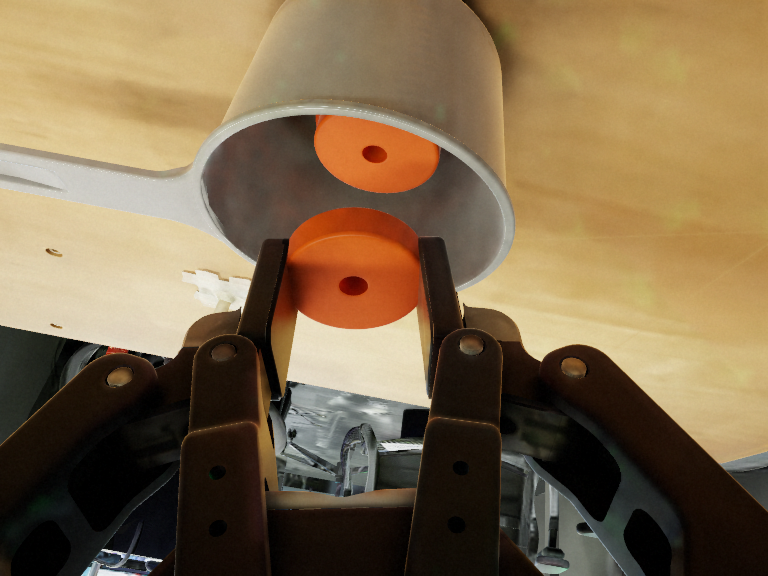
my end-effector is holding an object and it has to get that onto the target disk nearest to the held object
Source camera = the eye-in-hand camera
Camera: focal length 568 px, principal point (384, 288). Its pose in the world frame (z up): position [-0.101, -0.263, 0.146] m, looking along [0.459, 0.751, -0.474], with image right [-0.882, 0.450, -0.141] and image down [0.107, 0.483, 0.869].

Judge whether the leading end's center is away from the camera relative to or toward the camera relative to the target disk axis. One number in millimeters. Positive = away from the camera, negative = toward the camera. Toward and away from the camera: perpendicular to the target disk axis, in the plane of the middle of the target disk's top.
3
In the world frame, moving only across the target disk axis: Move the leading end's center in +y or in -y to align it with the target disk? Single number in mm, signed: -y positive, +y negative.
2
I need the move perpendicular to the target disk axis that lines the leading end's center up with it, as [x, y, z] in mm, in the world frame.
[-1.5, -2.0, 0.0]
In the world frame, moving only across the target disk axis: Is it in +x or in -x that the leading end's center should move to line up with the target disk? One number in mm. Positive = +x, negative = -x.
-1
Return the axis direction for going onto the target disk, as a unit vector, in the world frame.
[0.00, 0.00, -1.00]
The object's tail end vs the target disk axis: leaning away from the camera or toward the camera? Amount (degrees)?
14 degrees toward
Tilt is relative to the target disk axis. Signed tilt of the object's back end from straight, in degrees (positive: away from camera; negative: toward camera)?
-14°
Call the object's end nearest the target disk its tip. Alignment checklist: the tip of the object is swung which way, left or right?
left
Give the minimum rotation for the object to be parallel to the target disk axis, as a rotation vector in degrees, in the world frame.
[-8, 14, 0]
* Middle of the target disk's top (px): (376, 154)
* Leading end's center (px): (355, 258)
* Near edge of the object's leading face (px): (363, 205)
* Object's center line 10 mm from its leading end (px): (354, 287)
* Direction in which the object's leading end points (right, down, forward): [-0.02, -0.75, 0.66]
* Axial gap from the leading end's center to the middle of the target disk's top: 35 mm
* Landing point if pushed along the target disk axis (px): (374, 160)
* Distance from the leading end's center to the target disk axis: 3 mm
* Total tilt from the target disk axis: 16 degrees
